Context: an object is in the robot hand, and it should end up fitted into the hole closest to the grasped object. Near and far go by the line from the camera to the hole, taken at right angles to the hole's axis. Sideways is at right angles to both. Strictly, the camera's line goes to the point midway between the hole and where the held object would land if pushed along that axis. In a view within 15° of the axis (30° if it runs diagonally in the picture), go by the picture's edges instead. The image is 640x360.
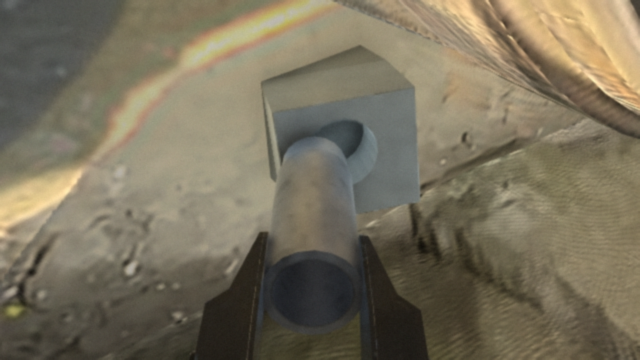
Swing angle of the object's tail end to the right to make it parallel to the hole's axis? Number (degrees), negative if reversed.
10
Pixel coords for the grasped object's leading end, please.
(314, 166)
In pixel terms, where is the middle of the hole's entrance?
(341, 154)
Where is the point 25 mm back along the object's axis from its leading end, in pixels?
(314, 197)
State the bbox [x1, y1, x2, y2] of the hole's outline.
[304, 119, 377, 187]
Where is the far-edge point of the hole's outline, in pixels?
(355, 183)
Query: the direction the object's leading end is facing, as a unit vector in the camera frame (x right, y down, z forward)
[0.00, -0.45, 0.90]
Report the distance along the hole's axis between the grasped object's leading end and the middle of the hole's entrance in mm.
4 mm
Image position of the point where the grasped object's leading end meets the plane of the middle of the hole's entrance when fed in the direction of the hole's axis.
(312, 162)
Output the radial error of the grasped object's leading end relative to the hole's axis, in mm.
11
